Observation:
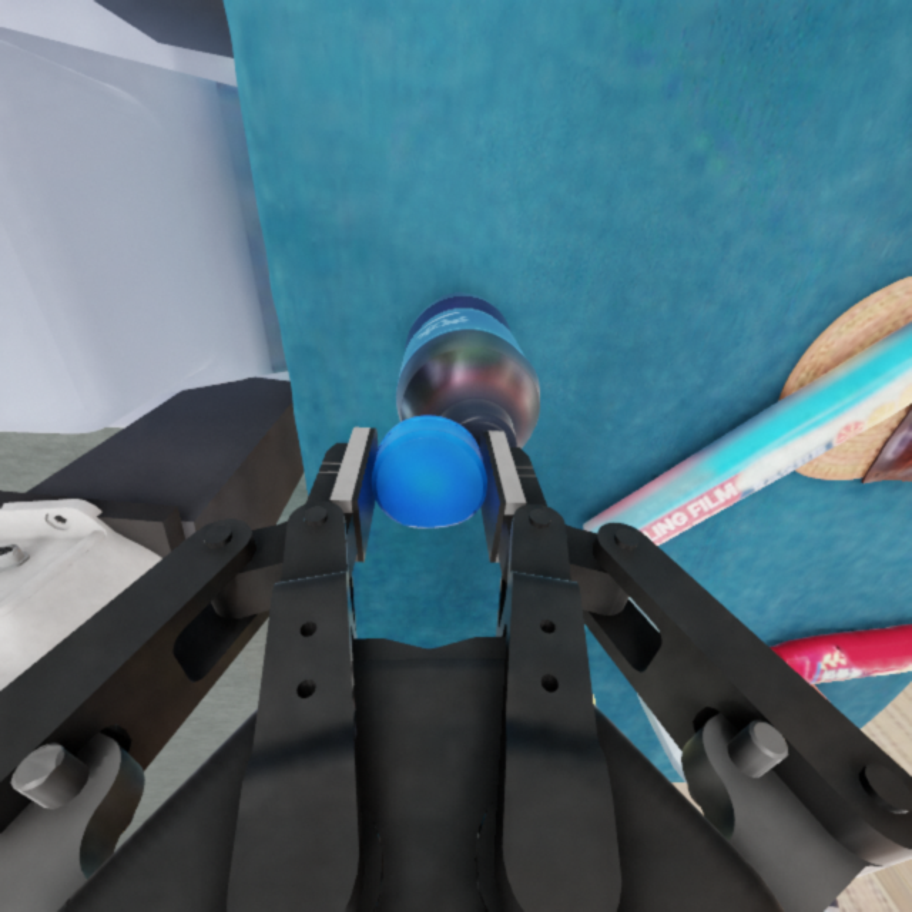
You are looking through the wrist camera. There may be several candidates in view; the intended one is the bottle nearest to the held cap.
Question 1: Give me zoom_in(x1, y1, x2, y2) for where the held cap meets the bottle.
zoom_in(260, 350, 520, 610)
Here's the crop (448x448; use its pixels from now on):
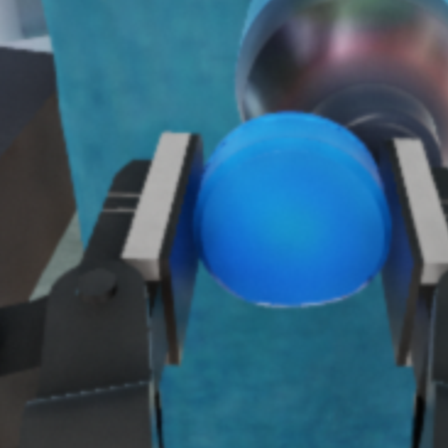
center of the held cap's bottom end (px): [292, 199]
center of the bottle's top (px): [374, 177]
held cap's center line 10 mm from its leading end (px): [291, 222]
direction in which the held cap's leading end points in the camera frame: [-0.06, -0.38, 0.92]
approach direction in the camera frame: [-0.04, -0.50, 0.86]
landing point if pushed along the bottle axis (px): [292, 182]

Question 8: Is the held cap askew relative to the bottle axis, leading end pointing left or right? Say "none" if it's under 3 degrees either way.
none

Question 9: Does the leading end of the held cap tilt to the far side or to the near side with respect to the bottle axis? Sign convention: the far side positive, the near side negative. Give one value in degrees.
8

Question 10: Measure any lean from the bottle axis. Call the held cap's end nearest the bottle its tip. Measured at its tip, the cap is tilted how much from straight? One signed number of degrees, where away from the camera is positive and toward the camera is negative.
+8°
